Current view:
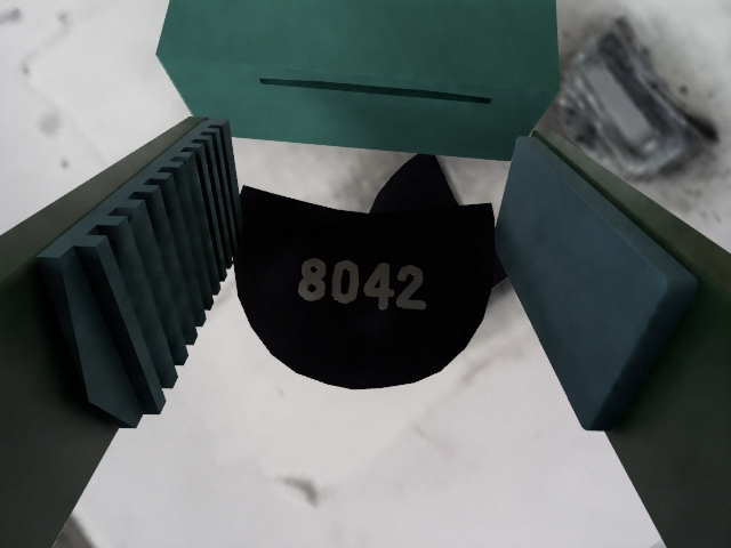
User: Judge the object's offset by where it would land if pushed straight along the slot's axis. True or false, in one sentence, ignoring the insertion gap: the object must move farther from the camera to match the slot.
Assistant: True, it must move farther from the camera.
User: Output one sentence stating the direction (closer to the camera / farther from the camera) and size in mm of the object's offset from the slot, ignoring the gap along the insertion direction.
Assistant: The object is 2 mm closer to the camera.
